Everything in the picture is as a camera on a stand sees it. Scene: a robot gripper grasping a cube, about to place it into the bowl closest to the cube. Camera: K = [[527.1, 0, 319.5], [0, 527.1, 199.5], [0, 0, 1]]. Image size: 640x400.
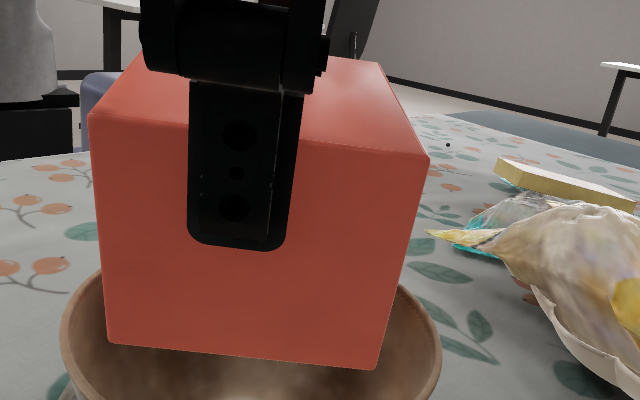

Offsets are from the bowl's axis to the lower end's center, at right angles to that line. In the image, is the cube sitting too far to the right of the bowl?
No
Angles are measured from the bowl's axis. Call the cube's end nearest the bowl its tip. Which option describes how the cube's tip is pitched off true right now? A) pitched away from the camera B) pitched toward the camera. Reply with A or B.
A
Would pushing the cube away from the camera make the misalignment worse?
Yes
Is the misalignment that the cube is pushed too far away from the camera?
Yes
